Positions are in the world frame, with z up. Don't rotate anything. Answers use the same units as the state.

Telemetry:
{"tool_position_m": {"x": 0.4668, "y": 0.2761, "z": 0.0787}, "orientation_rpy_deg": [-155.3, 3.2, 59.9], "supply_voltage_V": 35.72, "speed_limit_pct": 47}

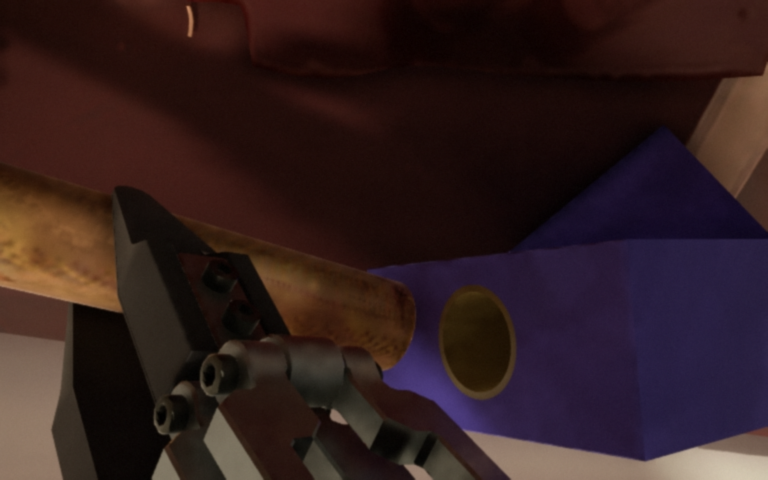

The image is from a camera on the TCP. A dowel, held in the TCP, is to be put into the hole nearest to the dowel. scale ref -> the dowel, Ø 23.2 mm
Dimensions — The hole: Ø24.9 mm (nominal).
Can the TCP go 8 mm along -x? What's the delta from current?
{"x": -0.0080, "y": 0.0000, "z": 0.0000}

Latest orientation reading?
[-155.3, 3.2, 59.9]
